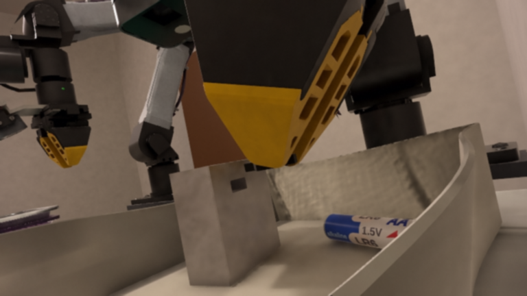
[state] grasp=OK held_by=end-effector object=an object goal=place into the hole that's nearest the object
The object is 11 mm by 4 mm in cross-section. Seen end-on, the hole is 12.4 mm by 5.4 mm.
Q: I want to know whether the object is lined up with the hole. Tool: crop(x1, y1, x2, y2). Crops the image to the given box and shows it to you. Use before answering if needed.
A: crop(190, 110, 300, 220)
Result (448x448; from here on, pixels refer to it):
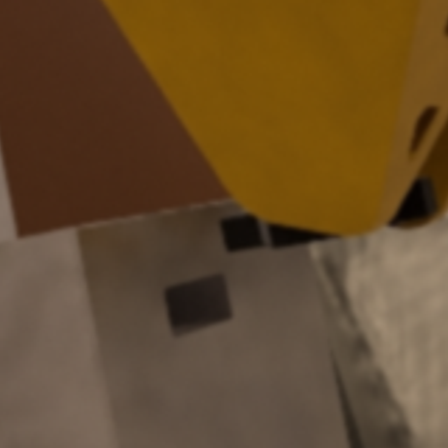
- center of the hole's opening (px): (199, 304)
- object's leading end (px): (229, 233)
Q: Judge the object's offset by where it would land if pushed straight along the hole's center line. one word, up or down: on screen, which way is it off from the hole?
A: up
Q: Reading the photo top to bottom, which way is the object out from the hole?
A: Toward the top
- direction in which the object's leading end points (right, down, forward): [-0.87, 0.19, 0.46]
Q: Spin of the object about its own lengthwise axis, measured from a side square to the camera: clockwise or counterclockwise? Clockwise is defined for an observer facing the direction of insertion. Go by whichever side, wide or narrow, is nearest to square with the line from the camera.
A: counterclockwise
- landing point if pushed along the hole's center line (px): (191, 240)
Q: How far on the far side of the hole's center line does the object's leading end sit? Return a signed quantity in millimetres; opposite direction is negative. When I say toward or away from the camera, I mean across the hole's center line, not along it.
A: 0.5
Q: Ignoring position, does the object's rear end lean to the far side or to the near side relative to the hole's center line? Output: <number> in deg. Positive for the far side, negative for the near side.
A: 1
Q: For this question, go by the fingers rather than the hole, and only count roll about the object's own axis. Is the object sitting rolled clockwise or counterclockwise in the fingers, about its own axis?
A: counterclockwise
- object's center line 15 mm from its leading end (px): (350, 210)
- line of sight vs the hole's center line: 56°
